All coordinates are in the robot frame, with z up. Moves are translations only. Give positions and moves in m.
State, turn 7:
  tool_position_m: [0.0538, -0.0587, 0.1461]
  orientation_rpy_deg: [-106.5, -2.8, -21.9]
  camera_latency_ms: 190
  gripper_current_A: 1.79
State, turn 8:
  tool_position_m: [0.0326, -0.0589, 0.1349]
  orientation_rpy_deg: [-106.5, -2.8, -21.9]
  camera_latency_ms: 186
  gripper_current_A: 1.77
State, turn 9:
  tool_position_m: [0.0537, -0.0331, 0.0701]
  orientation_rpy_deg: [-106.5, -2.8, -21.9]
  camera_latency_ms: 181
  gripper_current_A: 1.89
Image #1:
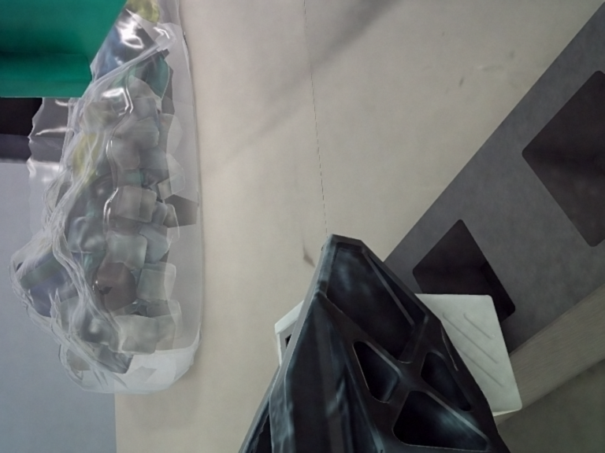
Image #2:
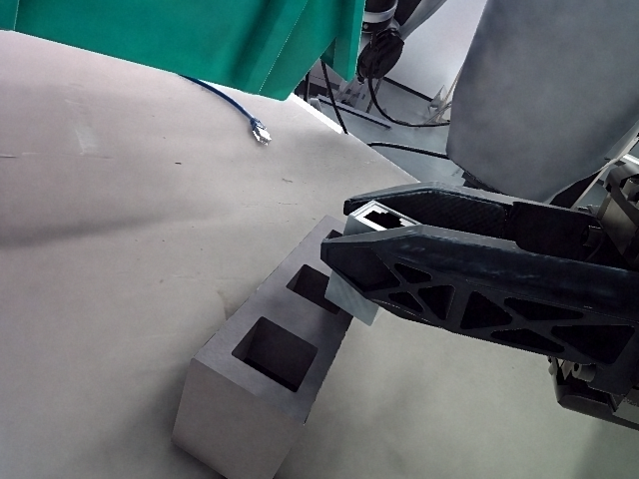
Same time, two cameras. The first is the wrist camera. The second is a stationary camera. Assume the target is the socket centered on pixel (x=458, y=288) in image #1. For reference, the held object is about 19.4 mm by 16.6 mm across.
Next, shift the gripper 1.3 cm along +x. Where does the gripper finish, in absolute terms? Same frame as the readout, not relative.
[0.0667, -0.0331, 0.0701]
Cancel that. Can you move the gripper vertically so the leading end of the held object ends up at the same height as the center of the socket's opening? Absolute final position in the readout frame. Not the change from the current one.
[0.0537, -0.0331, 0.0661]
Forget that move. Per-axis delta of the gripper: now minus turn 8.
[0.0211, 0.0258, -0.0648]
